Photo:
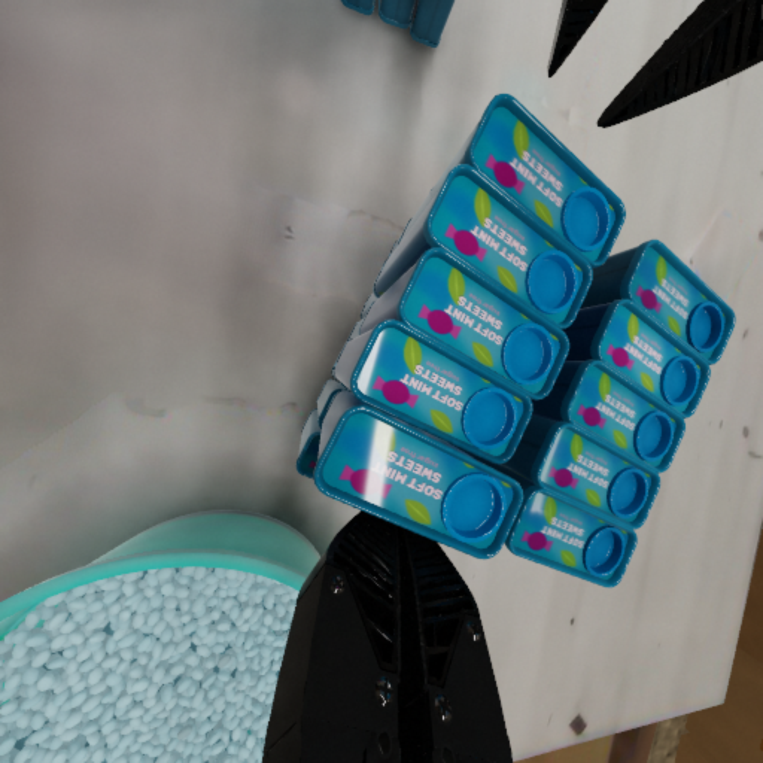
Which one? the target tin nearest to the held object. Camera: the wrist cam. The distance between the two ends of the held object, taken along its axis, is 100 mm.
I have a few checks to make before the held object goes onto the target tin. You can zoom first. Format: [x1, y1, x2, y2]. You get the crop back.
[290, 350, 500, 560]
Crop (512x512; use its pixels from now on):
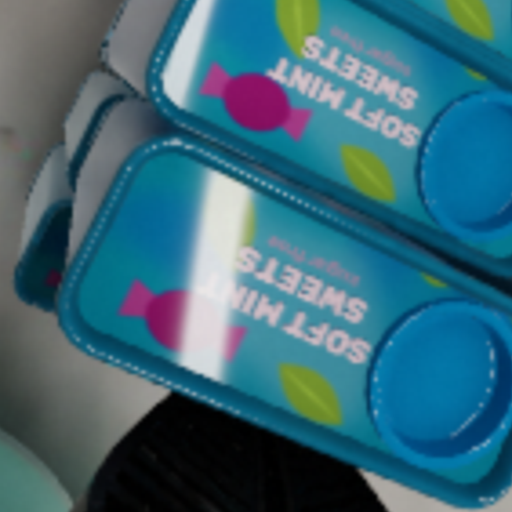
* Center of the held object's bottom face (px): (216, 198)
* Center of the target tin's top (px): (202, 190)
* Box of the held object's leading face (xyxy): [74, 96, 346, 293]
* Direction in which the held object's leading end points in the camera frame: [-0.19, -0.03, 0.98]
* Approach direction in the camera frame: [-0.23, -0.08, 0.97]
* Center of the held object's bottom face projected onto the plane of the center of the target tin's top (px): (209, 189)
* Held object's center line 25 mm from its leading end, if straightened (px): (237, 222)

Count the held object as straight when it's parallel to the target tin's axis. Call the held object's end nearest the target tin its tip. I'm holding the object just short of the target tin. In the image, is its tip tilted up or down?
Down

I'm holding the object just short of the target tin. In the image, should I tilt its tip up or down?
Up

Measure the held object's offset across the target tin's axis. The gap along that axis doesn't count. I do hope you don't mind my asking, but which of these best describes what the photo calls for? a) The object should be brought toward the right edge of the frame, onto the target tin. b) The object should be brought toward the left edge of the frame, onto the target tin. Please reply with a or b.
b

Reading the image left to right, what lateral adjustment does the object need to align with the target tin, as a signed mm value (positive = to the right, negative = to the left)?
-2.5 mm

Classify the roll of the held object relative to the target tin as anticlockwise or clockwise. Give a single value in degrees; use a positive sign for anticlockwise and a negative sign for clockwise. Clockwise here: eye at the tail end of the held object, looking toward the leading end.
-1

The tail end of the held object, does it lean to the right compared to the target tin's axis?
No

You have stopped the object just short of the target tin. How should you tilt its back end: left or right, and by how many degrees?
Right, 2°

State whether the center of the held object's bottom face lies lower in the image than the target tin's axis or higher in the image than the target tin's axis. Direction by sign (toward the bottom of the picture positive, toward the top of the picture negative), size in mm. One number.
0.0
